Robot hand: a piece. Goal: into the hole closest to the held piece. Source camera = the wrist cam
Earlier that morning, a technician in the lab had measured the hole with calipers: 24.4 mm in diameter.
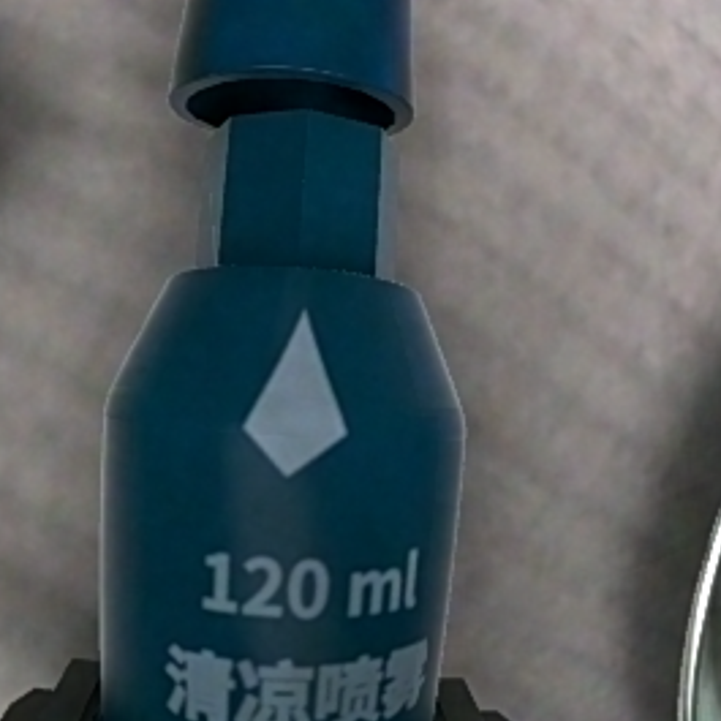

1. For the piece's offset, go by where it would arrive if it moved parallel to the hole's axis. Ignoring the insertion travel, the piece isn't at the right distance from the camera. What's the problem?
It's too far from the camera.

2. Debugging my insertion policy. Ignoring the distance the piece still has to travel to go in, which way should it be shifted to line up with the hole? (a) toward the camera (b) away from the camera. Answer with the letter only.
a

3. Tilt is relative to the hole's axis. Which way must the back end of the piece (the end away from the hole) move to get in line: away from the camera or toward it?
Away from the camera

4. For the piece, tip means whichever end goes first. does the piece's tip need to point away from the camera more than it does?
no

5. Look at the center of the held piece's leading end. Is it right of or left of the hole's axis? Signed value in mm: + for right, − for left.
2
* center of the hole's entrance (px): [290, 113]
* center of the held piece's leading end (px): [303, 146]
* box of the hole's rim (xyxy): [187, 77, 395, 140]
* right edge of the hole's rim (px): [395, 122]
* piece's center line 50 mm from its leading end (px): [276, 557]
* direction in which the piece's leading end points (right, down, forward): [0.07, -0.99, -0.08]
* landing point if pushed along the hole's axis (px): [305, 120]
